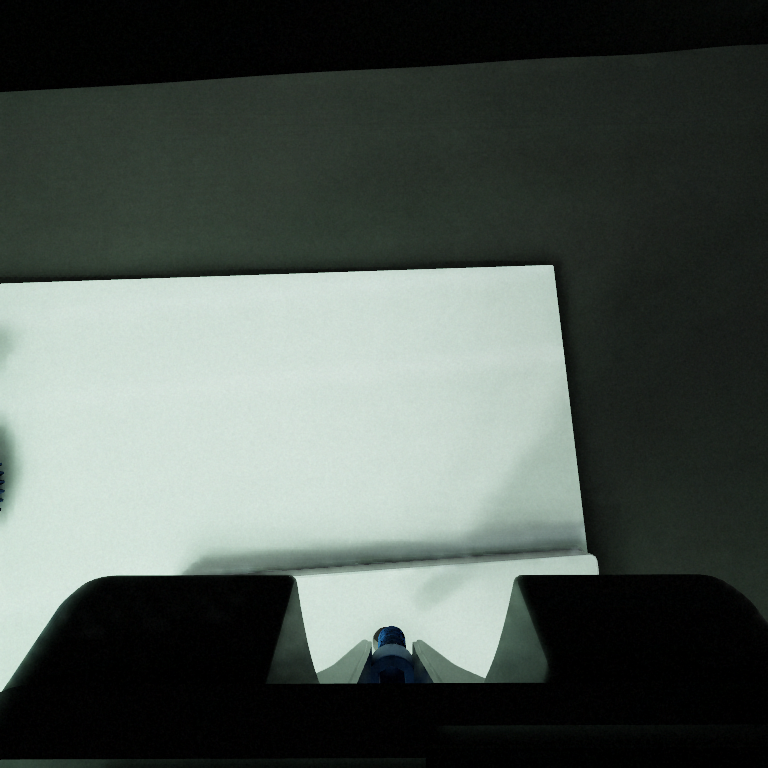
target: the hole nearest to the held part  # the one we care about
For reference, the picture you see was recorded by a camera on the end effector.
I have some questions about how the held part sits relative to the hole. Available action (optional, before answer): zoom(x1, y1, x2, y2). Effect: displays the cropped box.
zoom(320, 580, 440, 700)
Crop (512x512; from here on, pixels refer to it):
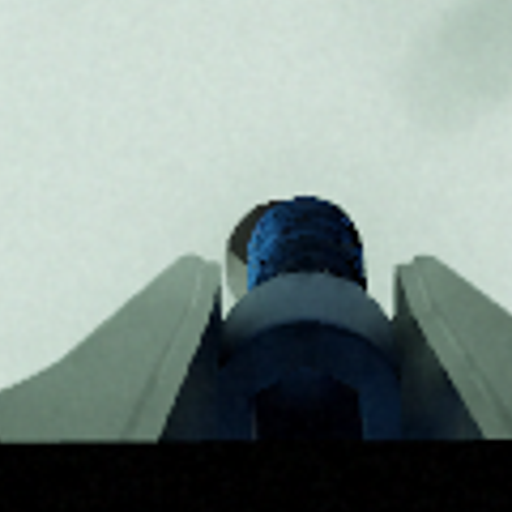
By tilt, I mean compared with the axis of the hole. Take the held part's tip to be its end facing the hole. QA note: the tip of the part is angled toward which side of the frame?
Right
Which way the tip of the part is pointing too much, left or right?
It points too much to the right.
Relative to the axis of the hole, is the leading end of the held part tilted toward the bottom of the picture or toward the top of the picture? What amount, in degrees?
5° up
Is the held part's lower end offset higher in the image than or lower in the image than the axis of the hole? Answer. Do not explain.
higher
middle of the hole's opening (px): [284, 261]
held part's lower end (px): [305, 251]
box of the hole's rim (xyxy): [226, 199, 342, 323]
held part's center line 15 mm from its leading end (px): [305, 337]
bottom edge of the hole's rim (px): [284, 323]
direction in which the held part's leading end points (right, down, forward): [0.02, 0.09, 1.00]
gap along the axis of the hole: 16 mm
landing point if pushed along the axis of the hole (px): [290, 196]
